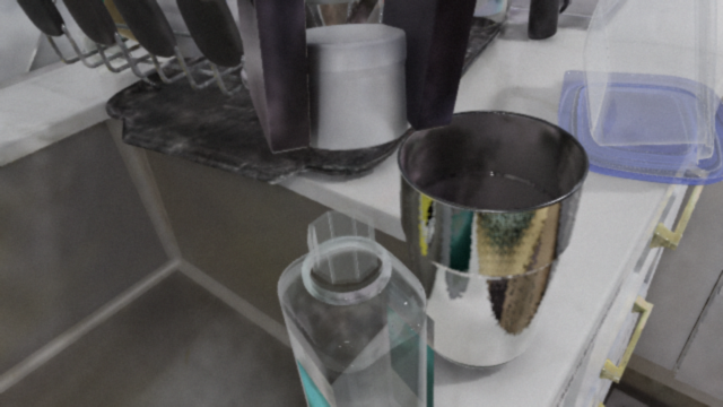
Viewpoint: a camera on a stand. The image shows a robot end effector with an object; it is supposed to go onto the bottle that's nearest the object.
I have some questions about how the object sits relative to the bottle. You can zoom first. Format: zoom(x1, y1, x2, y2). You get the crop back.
zoom(160, 20, 520, 380)
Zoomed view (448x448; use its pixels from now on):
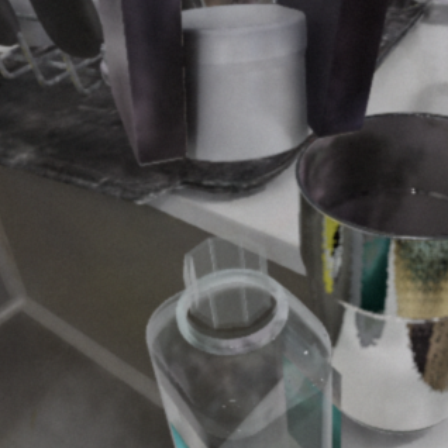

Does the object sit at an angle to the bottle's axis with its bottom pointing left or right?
Left

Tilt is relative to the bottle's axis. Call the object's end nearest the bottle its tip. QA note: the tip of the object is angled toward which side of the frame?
Left

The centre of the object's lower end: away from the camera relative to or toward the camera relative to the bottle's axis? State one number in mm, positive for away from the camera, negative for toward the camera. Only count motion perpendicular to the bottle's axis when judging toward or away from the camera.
-8.1

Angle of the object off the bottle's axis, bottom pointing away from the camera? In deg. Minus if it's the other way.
-10

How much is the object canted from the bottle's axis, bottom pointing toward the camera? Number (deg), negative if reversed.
10
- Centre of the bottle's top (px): [225, 260]
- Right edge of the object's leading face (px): [307, 130]
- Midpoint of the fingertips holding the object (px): [237, 118]
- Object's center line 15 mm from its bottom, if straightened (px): [227, 47]
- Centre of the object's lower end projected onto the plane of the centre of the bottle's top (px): [253, 284]
